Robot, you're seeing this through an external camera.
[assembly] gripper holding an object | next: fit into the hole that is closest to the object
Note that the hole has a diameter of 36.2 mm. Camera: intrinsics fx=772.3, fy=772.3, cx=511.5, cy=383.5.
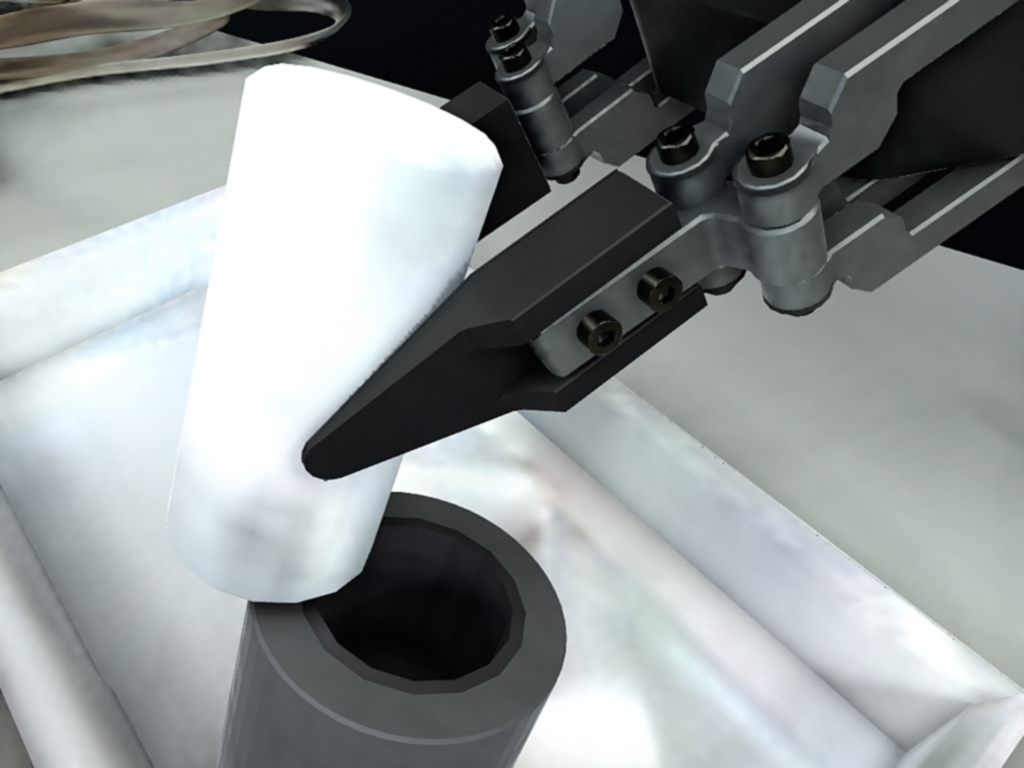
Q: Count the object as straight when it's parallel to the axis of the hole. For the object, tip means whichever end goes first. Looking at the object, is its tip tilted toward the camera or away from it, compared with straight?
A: toward

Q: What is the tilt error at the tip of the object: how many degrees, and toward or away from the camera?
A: 2.2° toward the camera

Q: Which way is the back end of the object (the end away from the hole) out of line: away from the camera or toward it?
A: Away from the camera

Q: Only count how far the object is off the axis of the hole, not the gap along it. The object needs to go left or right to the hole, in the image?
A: Right

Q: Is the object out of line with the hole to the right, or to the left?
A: left

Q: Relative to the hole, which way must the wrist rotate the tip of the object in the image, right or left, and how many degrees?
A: Right, 2.2 degrees

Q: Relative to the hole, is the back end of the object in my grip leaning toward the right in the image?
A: Yes

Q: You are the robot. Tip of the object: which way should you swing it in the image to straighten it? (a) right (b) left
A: a

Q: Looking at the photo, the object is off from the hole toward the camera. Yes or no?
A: No

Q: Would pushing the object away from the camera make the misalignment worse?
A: Yes
